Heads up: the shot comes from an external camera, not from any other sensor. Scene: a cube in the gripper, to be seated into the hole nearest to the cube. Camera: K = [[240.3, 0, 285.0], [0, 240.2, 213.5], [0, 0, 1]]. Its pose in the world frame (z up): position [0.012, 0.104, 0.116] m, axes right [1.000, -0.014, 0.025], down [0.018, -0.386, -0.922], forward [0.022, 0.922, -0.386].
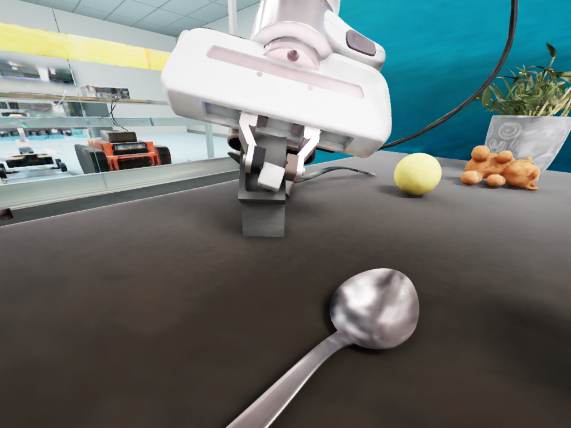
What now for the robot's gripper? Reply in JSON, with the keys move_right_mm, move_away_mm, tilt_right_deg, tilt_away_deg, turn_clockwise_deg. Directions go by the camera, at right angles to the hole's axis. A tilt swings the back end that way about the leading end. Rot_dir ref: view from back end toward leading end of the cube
{"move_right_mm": -10.4, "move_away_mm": 4.1, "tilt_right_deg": -3, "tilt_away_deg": 8, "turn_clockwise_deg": -17}

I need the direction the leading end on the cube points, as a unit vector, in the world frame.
[-0.07, 0.91, -0.42]

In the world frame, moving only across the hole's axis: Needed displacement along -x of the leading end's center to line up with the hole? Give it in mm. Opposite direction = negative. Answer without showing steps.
11.1

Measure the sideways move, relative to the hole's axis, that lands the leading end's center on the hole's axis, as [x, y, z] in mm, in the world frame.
[-11.1, 0.8, 1.1]

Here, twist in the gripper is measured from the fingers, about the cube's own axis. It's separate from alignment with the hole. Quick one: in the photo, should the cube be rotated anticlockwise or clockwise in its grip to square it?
It should be rotated anticlockwise in its grip.

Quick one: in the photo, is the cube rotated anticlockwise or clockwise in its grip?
It's rotated clockwise in its grip.
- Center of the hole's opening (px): [258, 178]
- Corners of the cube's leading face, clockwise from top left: [264, 166], [283, 172], [277, 192], [257, 185]
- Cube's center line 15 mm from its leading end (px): [271, 176]
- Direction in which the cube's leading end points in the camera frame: [-0.09, 0.04, 1.00]
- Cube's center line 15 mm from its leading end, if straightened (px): [269, 173]
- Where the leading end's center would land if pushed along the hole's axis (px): [271, 180]
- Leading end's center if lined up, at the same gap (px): [258, 177]
